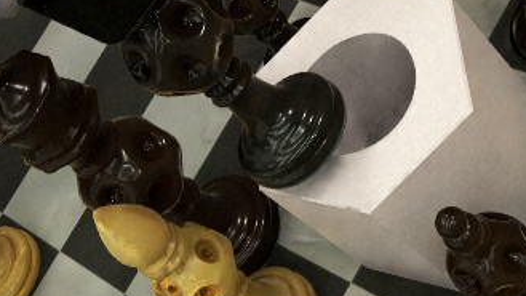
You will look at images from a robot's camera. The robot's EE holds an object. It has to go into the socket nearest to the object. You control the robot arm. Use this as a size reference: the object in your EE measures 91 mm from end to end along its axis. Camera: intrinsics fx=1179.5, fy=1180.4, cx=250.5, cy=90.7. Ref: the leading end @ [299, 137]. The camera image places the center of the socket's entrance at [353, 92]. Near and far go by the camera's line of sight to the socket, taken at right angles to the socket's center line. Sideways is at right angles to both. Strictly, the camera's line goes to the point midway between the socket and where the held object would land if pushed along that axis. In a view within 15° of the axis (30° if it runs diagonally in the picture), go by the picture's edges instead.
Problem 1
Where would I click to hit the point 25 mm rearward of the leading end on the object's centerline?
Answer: [234, 86]
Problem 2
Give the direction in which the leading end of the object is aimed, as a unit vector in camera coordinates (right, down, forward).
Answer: [0.66, 0.52, 0.54]
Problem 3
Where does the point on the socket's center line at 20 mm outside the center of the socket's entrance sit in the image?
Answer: [313, 56]
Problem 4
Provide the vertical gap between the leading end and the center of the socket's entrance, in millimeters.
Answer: 4.9
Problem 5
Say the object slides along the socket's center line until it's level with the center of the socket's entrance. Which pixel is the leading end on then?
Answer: [309, 145]
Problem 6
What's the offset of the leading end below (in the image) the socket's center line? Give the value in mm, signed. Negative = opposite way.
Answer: 17.7
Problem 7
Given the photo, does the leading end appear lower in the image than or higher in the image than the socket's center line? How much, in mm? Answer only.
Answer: 17.7 mm lower
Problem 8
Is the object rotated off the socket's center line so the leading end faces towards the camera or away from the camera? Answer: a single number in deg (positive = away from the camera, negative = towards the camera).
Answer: -12
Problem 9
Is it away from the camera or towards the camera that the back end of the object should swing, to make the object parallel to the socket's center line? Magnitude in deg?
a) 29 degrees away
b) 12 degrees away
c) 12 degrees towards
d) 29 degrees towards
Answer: c
